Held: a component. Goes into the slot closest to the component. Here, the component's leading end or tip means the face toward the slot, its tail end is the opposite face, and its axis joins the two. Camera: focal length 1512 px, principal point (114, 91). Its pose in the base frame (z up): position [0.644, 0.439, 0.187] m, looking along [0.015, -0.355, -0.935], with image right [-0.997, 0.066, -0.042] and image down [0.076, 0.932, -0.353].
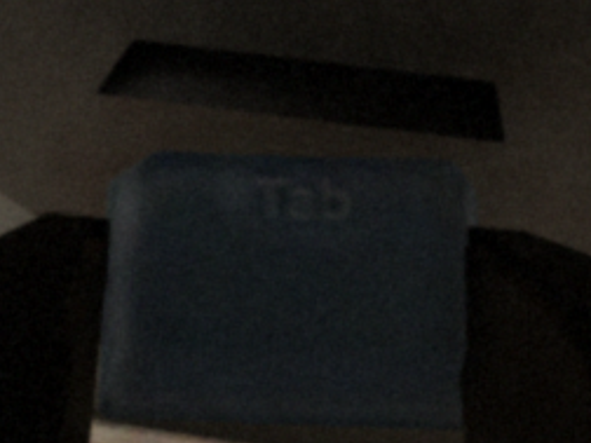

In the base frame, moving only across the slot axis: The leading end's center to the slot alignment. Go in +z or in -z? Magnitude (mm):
+z, 6.5 mm
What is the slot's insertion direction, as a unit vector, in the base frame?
[-0.20, -0.98, 0.00]
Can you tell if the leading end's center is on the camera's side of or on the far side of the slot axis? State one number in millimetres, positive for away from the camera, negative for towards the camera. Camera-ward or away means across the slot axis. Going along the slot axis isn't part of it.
6.5
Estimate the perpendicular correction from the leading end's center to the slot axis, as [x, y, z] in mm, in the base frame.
[0.2, 0.0, 6.5]
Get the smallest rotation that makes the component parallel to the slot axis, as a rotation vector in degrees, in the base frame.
[0, 0, -6]
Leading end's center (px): (296, 163)
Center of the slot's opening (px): (305, 90)
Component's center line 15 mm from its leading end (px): (297, 368)
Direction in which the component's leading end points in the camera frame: [0.04, -0.93, 0.36]
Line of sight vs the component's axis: 72°
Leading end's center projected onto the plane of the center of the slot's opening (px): (300, 122)
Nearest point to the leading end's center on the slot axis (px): (300, 134)
